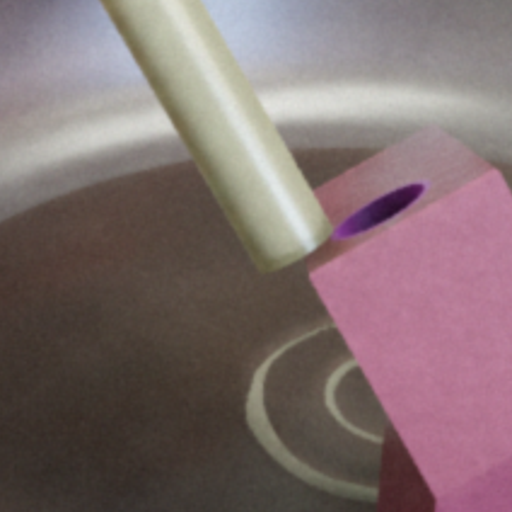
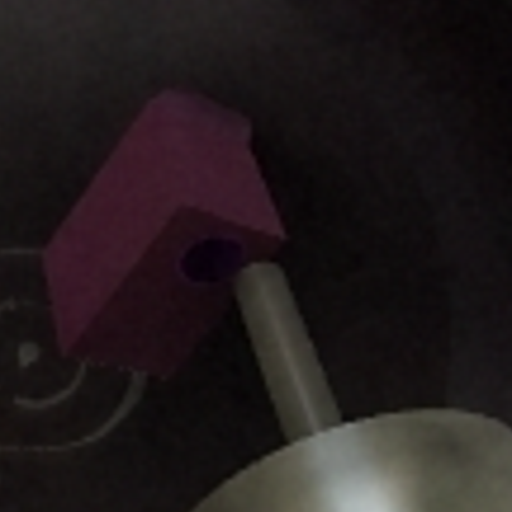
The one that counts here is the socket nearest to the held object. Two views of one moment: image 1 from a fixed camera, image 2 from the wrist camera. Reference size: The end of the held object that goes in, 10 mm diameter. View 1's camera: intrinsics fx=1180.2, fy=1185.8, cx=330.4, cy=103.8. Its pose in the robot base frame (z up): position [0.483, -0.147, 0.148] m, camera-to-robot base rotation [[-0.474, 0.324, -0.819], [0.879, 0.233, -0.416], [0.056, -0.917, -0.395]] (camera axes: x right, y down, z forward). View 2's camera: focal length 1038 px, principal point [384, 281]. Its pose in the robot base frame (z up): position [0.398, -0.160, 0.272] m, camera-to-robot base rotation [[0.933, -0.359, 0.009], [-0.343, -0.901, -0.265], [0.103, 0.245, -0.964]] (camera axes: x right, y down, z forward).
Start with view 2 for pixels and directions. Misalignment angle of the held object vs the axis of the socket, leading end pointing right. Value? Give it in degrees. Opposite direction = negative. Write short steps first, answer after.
Leading end at [258, 280]
50 mm back along its center line: [338, 496]
If it were straight, that would be at [337, 495]
The difference has a component of 0.8 px right
At about 6.25 px/mm, that's 0.8 / 6.25 = 0.1 mm
Its back end leans asin(0.1 / 50) = 0° that way
=> 0

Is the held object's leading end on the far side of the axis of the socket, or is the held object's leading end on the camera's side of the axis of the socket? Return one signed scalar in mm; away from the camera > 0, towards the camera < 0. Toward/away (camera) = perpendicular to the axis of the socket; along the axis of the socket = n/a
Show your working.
View 2: leading end at [258, 280], socket at [213, 260]
View 1: leading end at [296, 249], socket at [380, 209]
Let g be the gap along the axis, d the offset away from view 2's camera, and s the offset to the right in view 2
s ≈ 6.7 mm
In view 2 it looks 6.3 mm out along the axis: 0.72 g + 0.69 d - 0.02 s = 6.3
In view 1 it looks 0.8 mm out along the axis: 0.97 g + 0.15 d - 0.17 s = 0.8
Solving: g = 0.7 mm, d = 8.6 mm
=> 8.6
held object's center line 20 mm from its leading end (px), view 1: [210, 102]
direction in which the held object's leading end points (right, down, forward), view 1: [0.49, 0.86, 0.12]
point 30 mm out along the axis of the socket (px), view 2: [254, 383]
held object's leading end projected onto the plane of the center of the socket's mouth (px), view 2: [257, 278]
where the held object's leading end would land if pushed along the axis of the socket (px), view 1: [298, 254]
